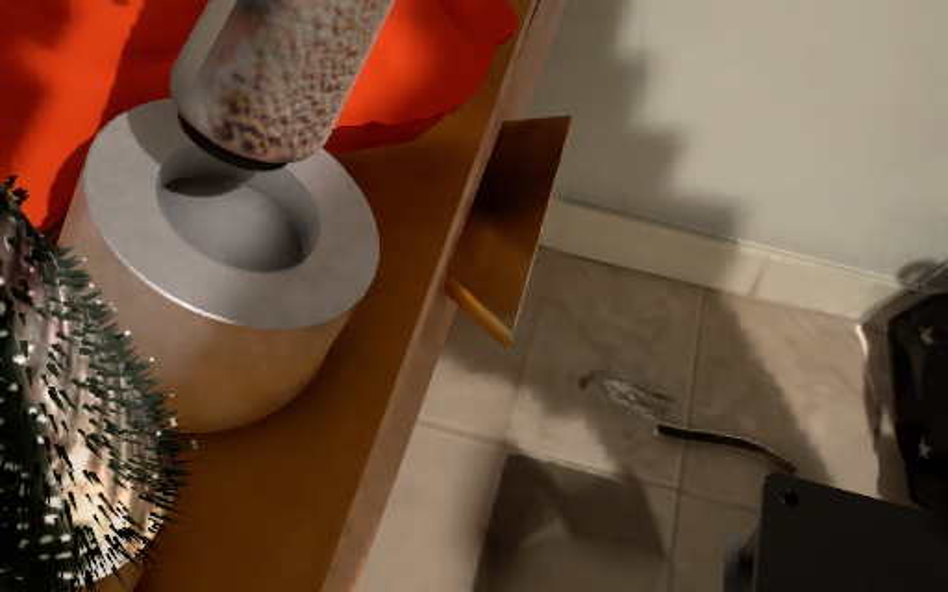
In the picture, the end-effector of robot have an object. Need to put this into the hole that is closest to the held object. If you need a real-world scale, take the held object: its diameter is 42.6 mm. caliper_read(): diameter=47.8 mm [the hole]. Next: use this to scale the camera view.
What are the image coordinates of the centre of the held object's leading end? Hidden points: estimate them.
(236, 132)
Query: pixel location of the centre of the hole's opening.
(241, 204)
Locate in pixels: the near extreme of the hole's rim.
(215, 261)
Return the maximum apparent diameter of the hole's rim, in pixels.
175 px
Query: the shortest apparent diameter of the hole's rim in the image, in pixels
116 px
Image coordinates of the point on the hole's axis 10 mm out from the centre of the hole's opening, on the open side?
(252, 181)
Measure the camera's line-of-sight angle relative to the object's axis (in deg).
57°
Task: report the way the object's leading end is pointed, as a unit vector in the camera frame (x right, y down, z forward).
[-0.50, 0.67, 0.55]
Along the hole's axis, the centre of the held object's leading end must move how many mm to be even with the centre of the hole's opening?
24.3 mm
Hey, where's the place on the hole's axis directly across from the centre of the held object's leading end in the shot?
(270, 145)
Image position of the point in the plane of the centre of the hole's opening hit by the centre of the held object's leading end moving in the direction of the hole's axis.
(208, 193)
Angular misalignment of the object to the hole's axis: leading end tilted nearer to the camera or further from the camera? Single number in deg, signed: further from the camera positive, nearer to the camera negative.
-7
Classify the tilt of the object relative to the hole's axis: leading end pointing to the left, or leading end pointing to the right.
left
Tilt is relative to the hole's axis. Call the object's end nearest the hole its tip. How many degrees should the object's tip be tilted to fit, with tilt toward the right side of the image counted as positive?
2°
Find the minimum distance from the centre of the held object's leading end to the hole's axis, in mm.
9.5 mm
